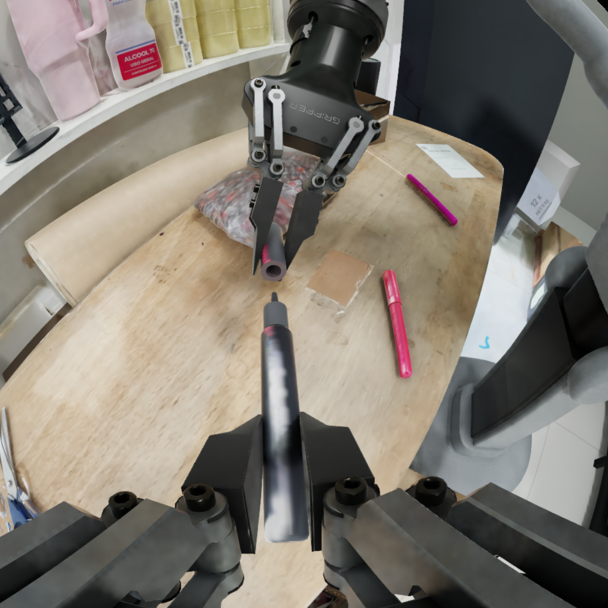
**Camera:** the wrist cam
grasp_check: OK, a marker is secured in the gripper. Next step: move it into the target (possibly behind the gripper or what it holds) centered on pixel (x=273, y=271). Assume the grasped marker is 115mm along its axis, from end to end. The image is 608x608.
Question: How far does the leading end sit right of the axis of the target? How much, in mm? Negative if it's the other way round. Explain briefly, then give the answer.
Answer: Leading end at [274, 293], target at [273, 271]
Gap along the axis ≈ 25.1 mm
Pushed straight in, it lands at [272, 265]
Its miss has a component of 0.5 px left
Scale that way ≈ 1.72 px/mm
Offset = 0.5 / 1.72 = 0.3 mm
Answer: -0.3

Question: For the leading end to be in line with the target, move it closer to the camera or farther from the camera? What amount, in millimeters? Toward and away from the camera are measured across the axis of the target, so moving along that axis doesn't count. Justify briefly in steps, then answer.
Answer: Leading end at [274, 293], target at [273, 271]
Gap along the axis ≈ 25.1 mm
Pushed straight in, it lands at [272, 265]
Its miss has a component of 6.2 px closer to the camera
Scale that way ≈ 1.38 px/mm
Offset = 6.2 / 1.38 = 4.5 mm
Answer: farther, 4.5 mm

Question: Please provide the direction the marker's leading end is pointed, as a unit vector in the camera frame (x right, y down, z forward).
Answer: [-0.03, -0.68, 0.73]

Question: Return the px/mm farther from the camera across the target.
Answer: 1.4

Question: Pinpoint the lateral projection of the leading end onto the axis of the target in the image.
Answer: [275, 300]
